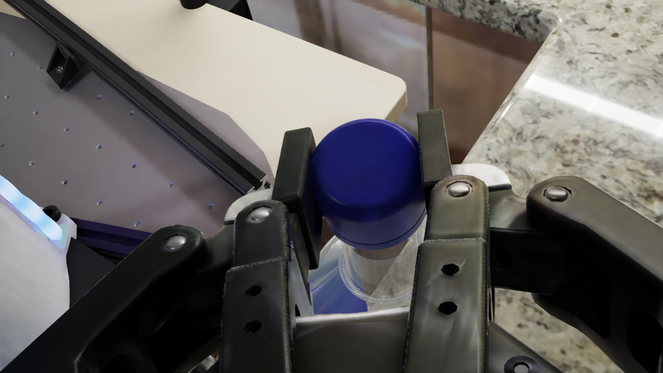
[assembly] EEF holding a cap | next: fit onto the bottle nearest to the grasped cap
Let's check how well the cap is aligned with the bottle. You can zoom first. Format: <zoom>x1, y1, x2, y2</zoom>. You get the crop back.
<zoom>290, 120, 460, 290</zoom>
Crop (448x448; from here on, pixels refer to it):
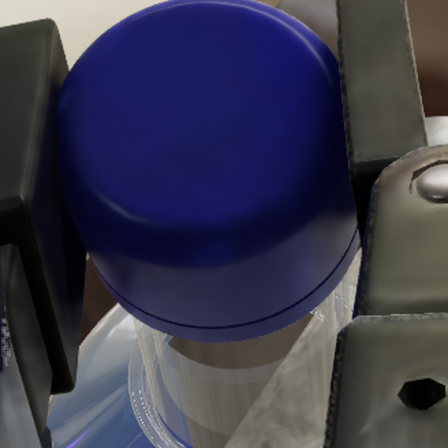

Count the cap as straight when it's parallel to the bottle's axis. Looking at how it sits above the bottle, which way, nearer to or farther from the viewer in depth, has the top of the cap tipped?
Toward the viewer

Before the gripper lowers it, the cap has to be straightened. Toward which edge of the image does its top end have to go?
Right

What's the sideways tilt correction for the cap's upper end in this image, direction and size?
Right, 2.9°

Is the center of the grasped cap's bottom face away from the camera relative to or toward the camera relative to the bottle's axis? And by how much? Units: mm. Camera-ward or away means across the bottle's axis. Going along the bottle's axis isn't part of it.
Away, 0.3 mm

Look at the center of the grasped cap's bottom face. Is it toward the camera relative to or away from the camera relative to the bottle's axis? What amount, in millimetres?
Away, 0.3 mm

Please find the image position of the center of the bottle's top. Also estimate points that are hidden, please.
(238, 284)

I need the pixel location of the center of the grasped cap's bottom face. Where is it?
(223, 215)

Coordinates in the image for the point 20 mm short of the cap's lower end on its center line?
(198, 122)

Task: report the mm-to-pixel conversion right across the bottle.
8.8

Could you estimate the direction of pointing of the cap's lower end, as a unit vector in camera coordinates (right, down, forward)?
[0.18, 0.47, 0.86]

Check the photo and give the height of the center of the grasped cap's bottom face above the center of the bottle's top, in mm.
14.4 mm

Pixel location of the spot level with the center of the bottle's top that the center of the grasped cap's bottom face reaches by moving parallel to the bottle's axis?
(235, 283)
